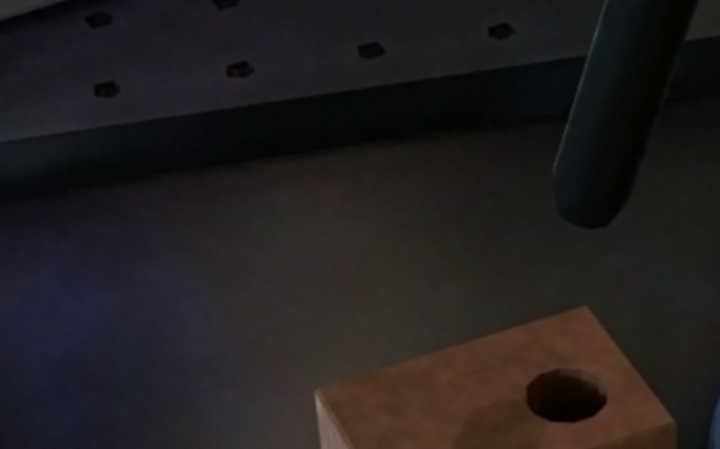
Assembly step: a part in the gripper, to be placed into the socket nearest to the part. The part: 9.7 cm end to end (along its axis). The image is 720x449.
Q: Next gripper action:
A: Tilt the part's tail end 15° left and 5° away from the camera, pivoting on its leading end. Move the part 3 mm left and 3 mm towards the camera. Then guide it straight in.

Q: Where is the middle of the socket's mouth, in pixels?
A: (566, 395)

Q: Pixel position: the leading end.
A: (584, 206)

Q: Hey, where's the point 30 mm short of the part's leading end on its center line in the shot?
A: (642, 29)

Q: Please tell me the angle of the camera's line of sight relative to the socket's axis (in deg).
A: 49°

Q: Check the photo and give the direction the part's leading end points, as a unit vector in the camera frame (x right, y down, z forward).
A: [-0.17, 0.69, 0.70]

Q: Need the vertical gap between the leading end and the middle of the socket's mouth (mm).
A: 30 mm

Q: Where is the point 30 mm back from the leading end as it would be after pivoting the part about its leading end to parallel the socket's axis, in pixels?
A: (580, 13)

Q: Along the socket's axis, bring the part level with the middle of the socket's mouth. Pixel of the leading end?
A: (588, 378)
